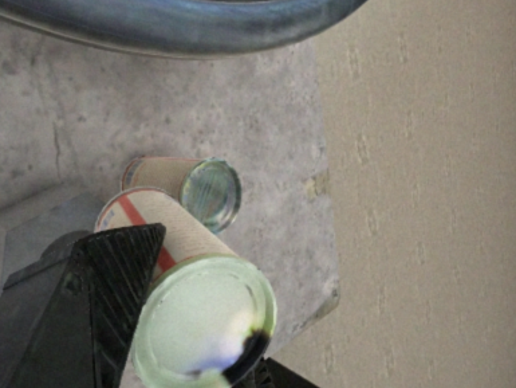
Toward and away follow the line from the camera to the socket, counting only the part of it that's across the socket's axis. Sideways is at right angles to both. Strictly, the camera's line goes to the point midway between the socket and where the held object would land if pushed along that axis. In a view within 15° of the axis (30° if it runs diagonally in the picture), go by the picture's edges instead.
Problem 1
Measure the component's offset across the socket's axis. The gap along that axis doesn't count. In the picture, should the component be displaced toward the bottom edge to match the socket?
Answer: Yes

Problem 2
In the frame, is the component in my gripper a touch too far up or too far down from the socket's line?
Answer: up

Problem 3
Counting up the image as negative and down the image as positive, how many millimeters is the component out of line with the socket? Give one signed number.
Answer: -37.5 mm

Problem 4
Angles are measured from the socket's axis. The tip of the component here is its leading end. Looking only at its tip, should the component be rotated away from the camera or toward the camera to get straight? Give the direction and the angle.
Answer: Toward the camera, 7°

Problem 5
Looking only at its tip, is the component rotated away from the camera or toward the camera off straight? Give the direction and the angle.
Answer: Away from the camera, 7°

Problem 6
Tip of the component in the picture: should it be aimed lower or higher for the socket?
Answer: lower
